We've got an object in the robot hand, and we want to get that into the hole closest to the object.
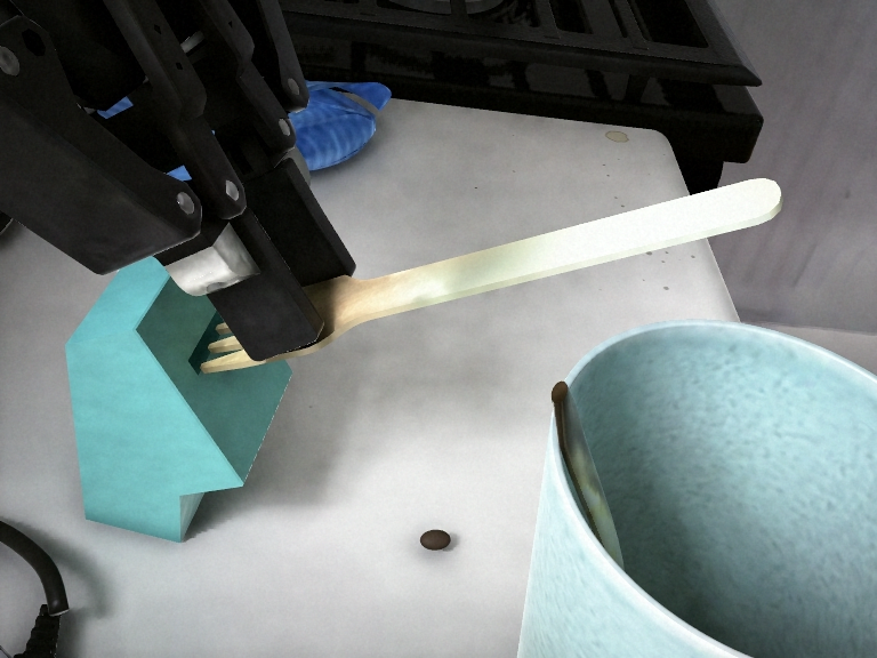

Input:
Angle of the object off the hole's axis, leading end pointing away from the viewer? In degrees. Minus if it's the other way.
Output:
1
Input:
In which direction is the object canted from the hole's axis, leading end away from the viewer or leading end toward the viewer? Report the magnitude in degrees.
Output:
1° away
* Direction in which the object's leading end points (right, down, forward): [-0.90, 0.21, 0.39]
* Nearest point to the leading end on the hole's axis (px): [214, 331]
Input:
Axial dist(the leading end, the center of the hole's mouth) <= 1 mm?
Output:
Yes
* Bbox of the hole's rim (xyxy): [187, 291, 236, 375]
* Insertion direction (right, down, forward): [-0.91, 0.18, 0.37]
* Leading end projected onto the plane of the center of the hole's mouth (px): [213, 339]
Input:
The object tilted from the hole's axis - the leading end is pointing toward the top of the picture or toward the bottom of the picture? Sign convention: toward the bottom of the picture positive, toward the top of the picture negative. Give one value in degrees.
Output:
2
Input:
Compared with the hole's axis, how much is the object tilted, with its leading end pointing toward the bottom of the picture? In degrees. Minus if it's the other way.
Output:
2
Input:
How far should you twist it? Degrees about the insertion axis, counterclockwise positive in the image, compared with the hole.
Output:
-7
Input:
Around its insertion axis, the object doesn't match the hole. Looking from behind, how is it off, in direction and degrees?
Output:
Counter-clockwise by 7°
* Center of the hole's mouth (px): [213, 332]
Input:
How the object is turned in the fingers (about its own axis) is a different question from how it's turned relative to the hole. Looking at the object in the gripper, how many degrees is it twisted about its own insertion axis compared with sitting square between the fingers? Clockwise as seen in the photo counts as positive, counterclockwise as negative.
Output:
-12°
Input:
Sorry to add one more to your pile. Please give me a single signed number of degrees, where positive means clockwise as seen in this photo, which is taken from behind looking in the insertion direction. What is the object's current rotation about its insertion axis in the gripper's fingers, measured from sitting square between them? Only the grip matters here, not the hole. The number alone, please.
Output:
-12
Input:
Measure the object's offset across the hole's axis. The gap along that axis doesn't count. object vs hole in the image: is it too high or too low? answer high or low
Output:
low
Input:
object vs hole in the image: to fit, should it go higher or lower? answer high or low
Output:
high
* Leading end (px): [214, 339]
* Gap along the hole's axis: 0 mm
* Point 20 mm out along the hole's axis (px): [272, 319]
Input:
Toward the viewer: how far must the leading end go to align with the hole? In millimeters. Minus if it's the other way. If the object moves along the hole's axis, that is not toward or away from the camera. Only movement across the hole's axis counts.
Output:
-1
